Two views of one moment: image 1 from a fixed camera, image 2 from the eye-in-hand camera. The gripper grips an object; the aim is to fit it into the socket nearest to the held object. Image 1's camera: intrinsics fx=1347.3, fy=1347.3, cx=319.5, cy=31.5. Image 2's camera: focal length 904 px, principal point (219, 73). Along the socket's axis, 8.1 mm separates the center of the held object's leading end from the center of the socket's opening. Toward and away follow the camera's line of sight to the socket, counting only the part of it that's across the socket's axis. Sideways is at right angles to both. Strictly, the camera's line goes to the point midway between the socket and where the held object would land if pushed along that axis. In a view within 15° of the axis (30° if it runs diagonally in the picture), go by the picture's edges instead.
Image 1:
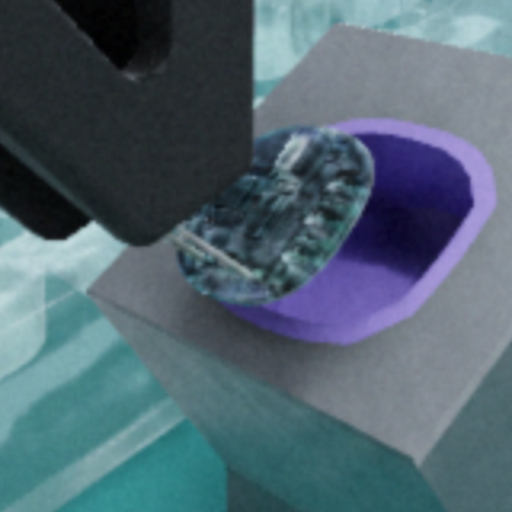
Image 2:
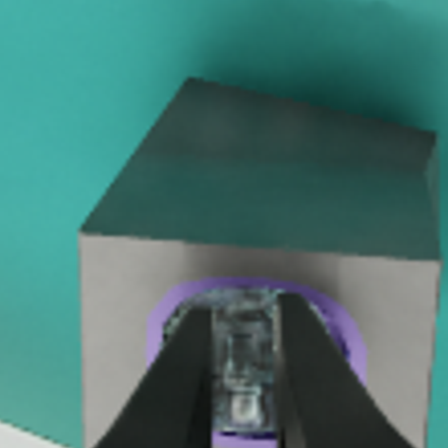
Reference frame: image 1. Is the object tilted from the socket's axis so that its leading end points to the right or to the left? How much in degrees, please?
10° right
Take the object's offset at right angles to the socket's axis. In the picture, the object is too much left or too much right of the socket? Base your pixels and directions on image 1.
Too much left
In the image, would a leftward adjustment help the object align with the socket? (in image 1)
No
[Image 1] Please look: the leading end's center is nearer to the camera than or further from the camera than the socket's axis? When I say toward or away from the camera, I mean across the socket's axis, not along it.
nearer
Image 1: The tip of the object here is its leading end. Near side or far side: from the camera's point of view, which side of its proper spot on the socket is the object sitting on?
Near side
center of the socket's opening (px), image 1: (345, 220)
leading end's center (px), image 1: (275, 213)
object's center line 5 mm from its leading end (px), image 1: (245, 183)
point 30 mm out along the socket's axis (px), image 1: (213, 10)
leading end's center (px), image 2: (244, 359)
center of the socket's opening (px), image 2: (252, 367)
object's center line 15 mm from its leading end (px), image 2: (244, 411)
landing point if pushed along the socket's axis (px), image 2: (251, 329)
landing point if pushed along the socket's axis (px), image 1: (310, 265)
